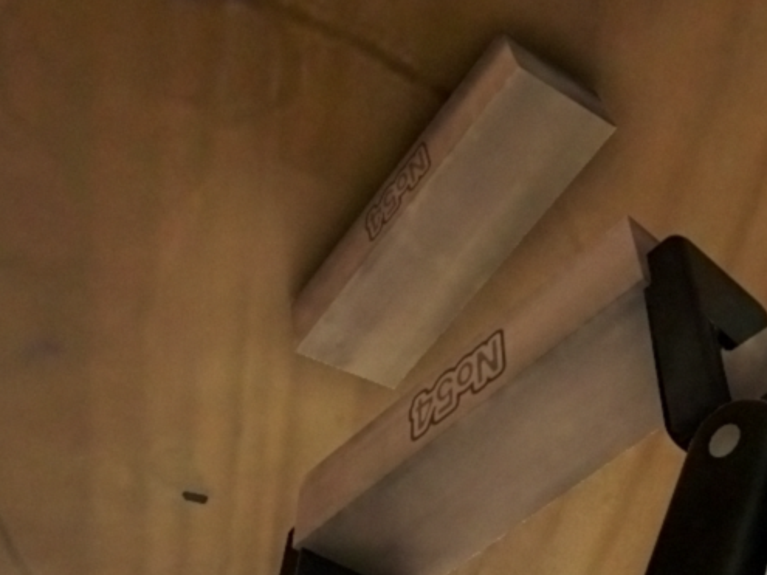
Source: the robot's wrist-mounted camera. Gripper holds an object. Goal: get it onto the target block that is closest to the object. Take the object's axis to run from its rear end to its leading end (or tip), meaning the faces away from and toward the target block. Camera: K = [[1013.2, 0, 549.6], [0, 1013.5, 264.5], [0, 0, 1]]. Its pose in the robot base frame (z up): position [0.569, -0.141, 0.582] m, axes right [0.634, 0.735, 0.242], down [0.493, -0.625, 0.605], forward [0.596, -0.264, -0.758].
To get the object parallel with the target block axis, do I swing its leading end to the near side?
yes
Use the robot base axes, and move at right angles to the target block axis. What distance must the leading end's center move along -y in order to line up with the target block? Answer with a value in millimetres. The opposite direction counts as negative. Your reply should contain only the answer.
+1.6
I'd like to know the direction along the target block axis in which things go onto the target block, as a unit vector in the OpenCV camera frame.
[-0.24, -0.61, 0.76]
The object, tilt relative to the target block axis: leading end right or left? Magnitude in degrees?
right, 9°
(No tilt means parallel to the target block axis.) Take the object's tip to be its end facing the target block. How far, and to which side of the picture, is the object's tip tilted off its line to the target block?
9° to the right
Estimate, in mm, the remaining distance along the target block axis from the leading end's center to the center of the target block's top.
42.3 mm
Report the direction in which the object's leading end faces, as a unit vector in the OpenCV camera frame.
[-0.09, -0.62, 0.78]
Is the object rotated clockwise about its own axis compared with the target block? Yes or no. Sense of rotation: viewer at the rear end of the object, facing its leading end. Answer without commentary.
yes
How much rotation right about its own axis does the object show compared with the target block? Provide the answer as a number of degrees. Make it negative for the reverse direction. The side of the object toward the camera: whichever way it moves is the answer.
+7
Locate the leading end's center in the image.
[504, 393]
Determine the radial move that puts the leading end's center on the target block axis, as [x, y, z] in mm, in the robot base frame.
[-1.0, -1.6, 0.0]
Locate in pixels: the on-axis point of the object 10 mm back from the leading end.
[508, 439]
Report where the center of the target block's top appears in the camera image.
[449, 243]
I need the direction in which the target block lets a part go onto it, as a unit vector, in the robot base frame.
[0.00, 0.00, -1.00]
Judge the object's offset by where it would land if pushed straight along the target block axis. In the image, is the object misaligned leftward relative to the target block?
No
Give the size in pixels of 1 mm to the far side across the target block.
4.1
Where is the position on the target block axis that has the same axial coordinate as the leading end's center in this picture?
[493, 396]
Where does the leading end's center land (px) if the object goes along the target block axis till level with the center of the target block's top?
[459, 241]
